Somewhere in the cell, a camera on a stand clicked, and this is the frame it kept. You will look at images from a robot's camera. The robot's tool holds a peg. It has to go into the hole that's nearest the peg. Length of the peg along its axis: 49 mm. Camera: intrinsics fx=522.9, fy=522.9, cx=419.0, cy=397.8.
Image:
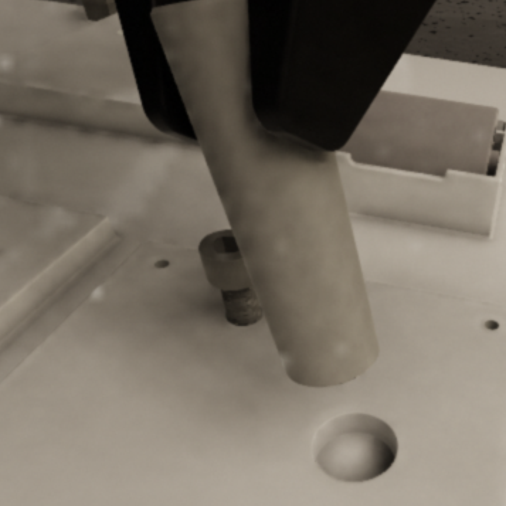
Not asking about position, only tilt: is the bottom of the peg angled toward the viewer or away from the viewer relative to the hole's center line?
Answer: toward
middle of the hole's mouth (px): [354, 445]
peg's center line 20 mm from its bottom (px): [299, 247]
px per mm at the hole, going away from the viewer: 4.0
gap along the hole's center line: 24.2 mm
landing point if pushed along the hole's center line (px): [339, 444]
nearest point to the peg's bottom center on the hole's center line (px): [352, 360]
